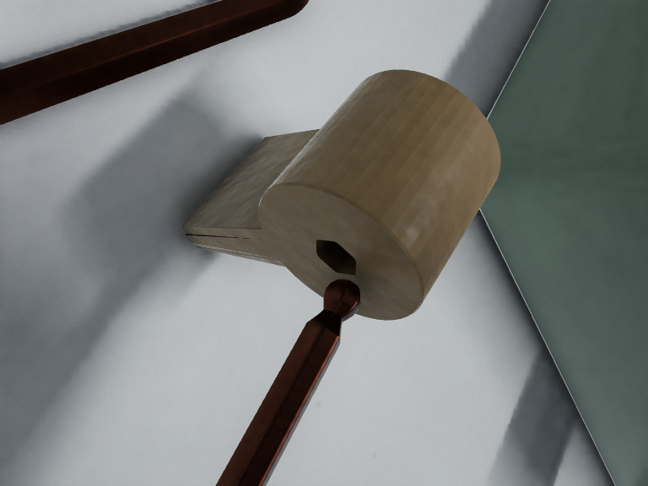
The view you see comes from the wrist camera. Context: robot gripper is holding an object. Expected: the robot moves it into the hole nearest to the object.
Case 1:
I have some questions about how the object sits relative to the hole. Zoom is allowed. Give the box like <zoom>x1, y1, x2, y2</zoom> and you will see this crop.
<zoom>250, 200, 440, 390</zoom>
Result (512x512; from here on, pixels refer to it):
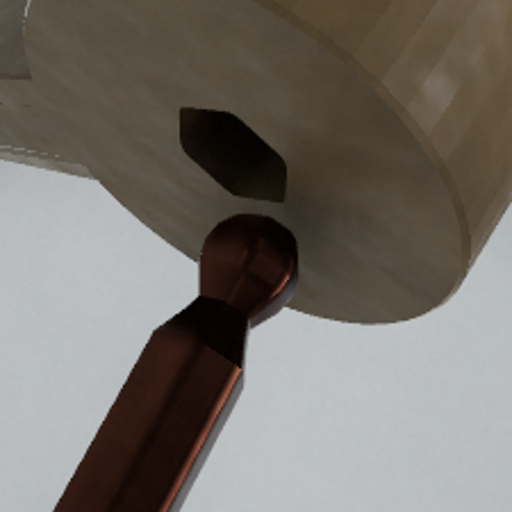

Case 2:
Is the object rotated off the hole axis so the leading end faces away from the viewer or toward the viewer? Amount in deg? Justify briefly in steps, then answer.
If it were straight, the object would be seen about 62° from end-on
It's seen about 67° from end-on
Its tail end leans 67 - 62 = 5° away from the viewer, so its leading end points toward the viewer
=> toward, 5°

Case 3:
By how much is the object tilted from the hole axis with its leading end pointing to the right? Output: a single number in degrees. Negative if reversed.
-6

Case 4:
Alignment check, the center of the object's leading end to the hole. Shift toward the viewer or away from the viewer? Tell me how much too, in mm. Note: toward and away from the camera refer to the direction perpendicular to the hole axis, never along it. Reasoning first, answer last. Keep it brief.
Leading end at [270, 228], hole at [232, 155]
Gap along the axis ≈ 2.5 mm
Pushed straight in, it lands at [286, 206]
Its miss has a component of 10.0 px away from the viewer
Scale that way ≈ 5.86 px/mm
Offset = 10.0 / 5.86 = 1.7 mm
=> toward, 1.7 mm

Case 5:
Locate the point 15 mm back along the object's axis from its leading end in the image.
[185, 383]

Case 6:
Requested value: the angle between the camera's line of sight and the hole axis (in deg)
61°

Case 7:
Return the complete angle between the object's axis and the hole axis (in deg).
7°
